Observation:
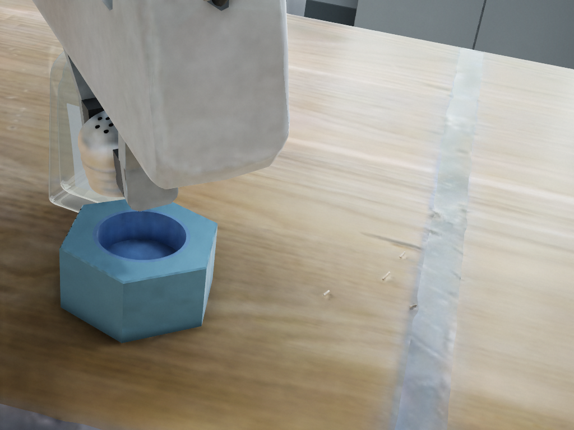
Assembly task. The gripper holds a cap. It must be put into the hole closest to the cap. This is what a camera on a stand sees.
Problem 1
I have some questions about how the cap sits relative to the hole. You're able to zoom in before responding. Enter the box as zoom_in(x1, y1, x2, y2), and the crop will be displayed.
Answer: zoom_in(50, 120, 260, 330)
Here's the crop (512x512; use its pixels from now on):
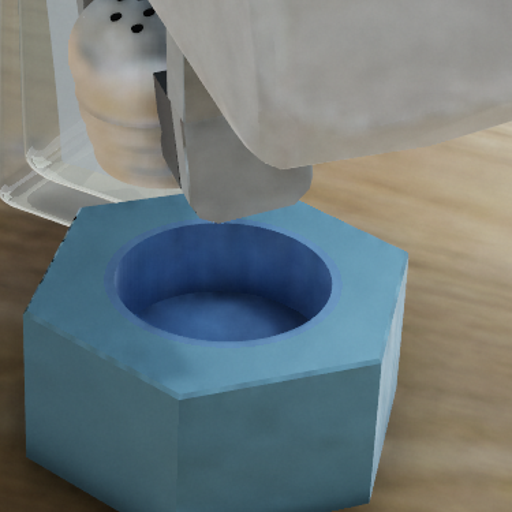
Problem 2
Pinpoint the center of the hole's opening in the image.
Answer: (224, 279)
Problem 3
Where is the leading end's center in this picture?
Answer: (199, 123)
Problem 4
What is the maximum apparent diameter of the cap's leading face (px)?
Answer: 217
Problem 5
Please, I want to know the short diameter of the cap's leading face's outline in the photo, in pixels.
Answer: 116
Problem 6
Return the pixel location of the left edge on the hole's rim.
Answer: (114, 276)
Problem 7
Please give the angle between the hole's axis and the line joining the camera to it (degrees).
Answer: 57
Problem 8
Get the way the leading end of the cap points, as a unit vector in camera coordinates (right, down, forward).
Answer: [0.13, 0.77, 0.62]
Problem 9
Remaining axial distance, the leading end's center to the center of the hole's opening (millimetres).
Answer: 24.7 mm
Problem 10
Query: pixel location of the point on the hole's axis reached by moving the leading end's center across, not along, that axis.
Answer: (229, 142)
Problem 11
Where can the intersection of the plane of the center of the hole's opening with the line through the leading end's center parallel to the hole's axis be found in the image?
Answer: (195, 259)
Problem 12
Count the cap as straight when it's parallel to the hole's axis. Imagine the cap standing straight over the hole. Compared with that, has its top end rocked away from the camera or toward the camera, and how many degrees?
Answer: Toward the camera, 5 degrees.
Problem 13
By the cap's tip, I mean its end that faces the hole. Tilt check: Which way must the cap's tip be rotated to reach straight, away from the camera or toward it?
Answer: The tip must be rotated 5° toward the camera.
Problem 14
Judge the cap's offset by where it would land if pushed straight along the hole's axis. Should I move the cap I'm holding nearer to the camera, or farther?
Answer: I should move it nearer.
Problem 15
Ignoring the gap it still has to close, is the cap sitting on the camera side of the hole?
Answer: No
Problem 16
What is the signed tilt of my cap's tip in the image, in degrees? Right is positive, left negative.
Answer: 15°
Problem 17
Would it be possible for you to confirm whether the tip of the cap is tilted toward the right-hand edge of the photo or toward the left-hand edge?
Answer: It is tilted toward the right-hand edge.
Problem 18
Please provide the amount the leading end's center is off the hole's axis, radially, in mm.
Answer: 7.3
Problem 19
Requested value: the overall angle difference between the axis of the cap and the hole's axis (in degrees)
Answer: 16
